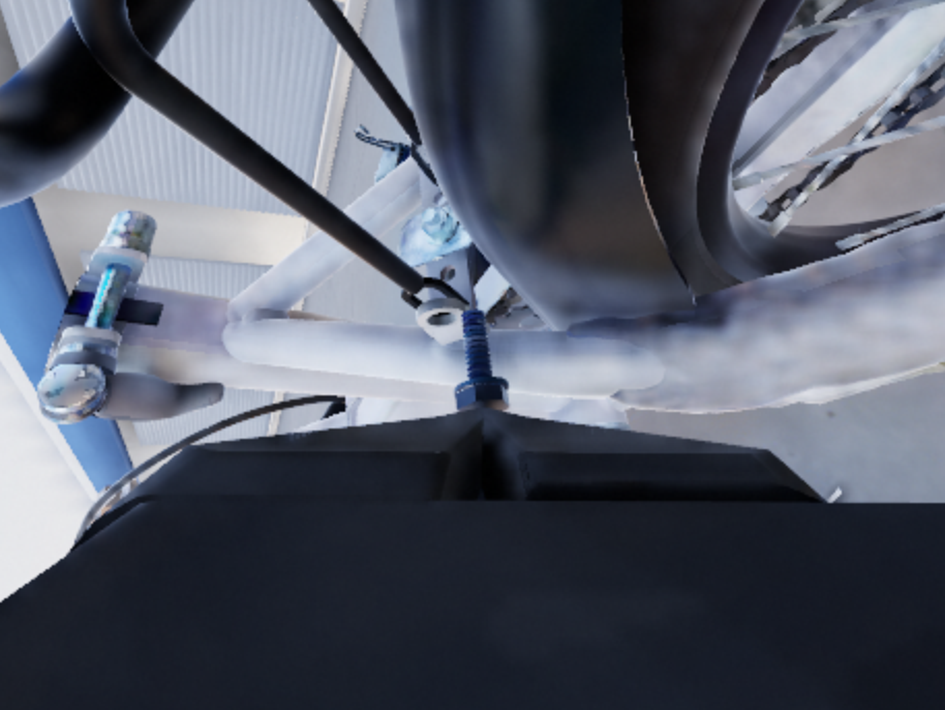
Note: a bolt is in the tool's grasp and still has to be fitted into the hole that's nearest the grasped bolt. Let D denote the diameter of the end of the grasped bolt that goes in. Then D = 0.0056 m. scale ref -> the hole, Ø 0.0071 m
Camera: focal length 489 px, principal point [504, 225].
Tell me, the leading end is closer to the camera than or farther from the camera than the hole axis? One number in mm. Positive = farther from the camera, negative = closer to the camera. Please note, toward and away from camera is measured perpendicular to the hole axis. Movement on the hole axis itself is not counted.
-5.1
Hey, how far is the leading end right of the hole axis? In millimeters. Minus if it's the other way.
7.4
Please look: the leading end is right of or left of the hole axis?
right
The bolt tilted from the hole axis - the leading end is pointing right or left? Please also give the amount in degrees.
0 degrees
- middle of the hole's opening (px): [442, 319]
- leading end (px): [473, 315]
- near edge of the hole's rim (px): [441, 312]
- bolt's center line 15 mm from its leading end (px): [480, 377]
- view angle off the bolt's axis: 63 degrees
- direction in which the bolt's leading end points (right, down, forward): [-0.14, -0.79, 0.60]
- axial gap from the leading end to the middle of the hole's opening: 2.3 mm
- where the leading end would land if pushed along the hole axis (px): [472, 306]
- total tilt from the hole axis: 0 degrees
